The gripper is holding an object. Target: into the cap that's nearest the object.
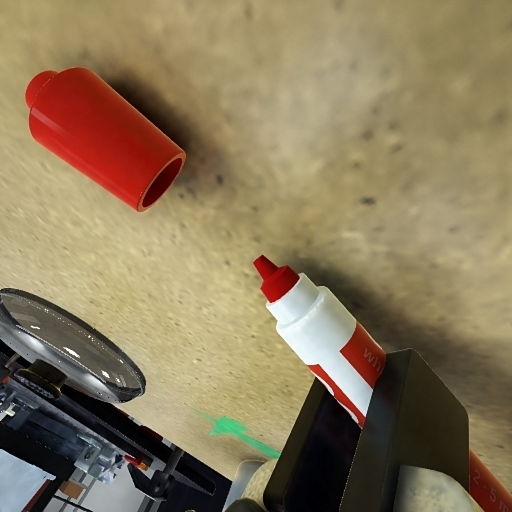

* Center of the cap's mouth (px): (162, 183)
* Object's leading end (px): (257, 258)
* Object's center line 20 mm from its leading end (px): (311, 319)
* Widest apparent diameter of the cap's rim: 61 px
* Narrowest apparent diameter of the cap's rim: 15 px
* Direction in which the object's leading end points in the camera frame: [-0.66, -0.75, -0.05]
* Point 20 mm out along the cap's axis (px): (235, 239)
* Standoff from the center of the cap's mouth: 27.2 mm
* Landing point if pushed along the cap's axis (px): (164, 186)
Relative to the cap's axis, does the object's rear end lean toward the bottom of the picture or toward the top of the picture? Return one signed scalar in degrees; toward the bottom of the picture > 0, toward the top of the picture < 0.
+11
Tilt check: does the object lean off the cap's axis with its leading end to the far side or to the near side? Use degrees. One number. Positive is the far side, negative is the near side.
+7
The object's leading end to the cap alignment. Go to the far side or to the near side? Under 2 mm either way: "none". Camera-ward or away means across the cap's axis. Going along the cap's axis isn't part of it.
Near side
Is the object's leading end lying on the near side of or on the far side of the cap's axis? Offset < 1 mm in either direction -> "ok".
Far side
